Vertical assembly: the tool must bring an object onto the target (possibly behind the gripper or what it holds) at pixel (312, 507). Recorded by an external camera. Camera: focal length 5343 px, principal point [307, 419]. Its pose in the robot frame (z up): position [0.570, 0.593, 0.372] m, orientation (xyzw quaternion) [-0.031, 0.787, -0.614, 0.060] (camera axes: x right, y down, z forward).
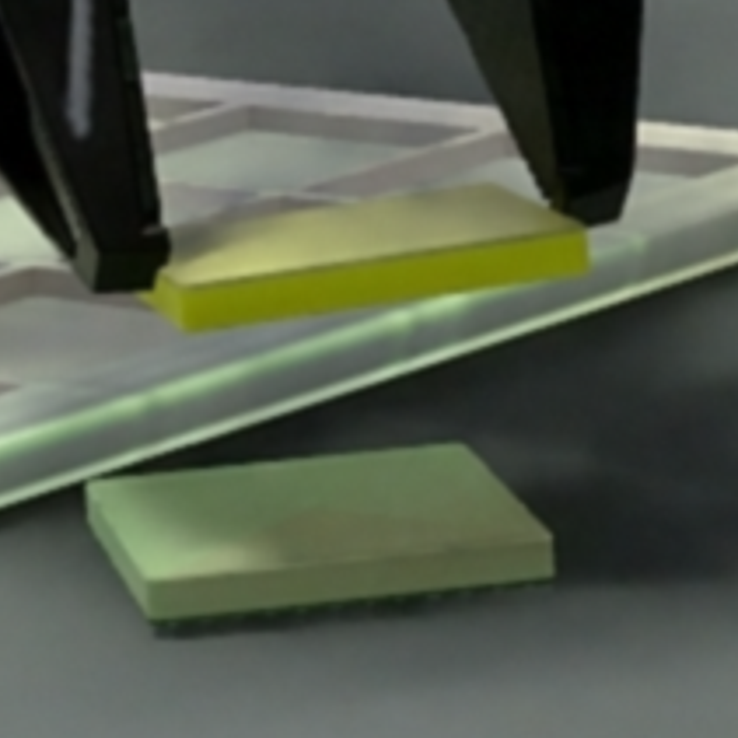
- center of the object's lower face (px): [349, 278]

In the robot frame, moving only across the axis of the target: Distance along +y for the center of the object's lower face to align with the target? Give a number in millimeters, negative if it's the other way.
1.6

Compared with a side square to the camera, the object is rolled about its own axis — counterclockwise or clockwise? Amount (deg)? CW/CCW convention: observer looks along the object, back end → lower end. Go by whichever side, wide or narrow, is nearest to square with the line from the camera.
counterclockwise, 11°

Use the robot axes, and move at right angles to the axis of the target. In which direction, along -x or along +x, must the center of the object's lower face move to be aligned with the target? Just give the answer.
+x

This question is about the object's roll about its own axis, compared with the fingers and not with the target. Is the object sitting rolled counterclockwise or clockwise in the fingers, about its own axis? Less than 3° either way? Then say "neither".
neither
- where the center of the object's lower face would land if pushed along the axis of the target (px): [361, 500]

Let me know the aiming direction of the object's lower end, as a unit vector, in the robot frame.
[-0.07, 0.06, -1.00]

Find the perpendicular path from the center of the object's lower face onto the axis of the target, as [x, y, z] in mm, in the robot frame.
[3.1, 1.6, 0.0]

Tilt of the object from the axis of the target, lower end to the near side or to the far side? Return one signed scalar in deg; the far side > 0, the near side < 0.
-4
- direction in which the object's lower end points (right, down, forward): [0.12, 0.98, 0.17]

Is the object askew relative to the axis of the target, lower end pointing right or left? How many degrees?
right, 4°

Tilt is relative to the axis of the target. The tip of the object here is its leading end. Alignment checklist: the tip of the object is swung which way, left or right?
right
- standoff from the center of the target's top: 15.1 mm
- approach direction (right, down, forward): [0.06, 0.97, 0.24]
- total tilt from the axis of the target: 5°
